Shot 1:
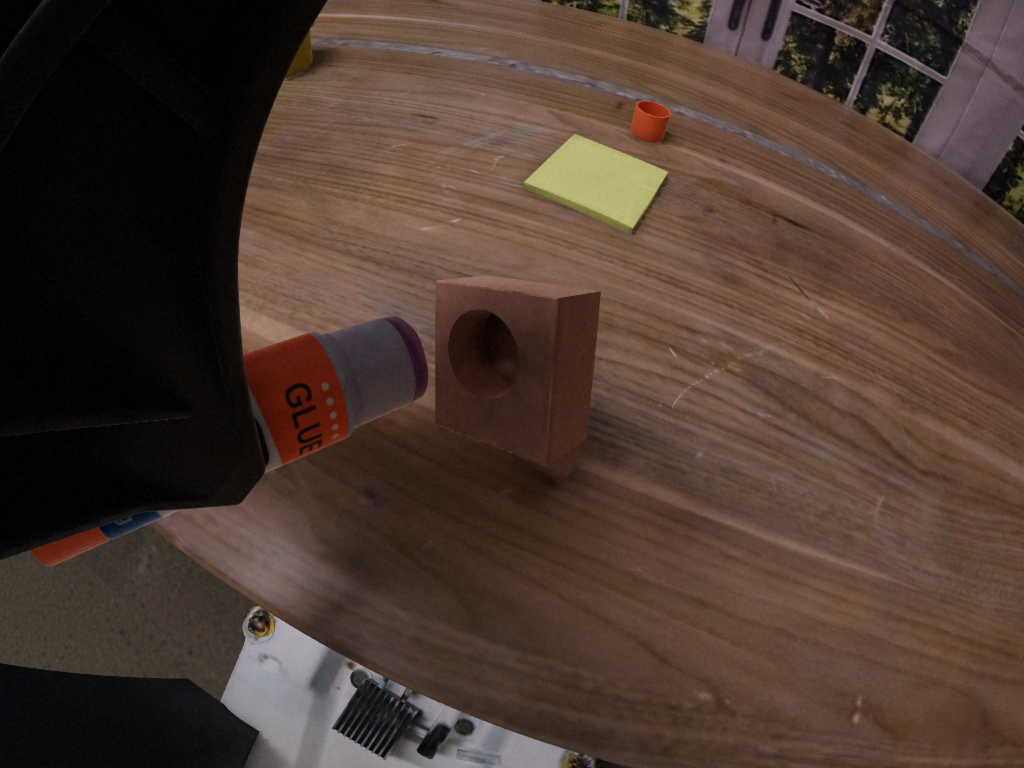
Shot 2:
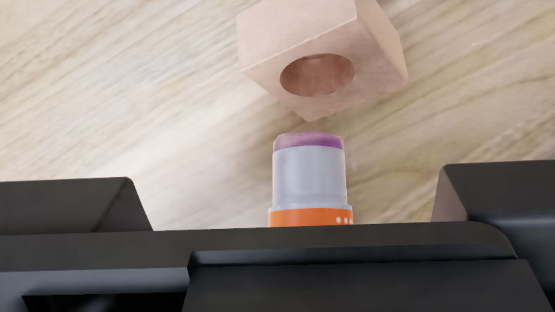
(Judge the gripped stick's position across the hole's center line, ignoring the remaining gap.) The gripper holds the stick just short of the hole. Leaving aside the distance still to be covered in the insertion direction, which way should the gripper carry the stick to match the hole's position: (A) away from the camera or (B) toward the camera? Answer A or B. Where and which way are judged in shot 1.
B
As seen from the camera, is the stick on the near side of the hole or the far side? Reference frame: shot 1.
far
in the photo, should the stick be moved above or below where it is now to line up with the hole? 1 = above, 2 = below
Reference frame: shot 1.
2
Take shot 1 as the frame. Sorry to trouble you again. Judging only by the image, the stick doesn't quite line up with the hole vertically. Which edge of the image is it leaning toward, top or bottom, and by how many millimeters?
Top, 5.2 mm
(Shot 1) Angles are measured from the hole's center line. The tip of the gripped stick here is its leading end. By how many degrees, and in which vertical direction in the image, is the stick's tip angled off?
4° up
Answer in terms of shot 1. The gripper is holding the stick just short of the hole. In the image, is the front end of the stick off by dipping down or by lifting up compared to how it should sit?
up
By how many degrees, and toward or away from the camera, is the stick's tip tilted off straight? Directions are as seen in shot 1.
12 degrees, toward the camera.
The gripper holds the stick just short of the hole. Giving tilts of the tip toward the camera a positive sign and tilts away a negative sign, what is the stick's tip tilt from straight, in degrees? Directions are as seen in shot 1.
+12°
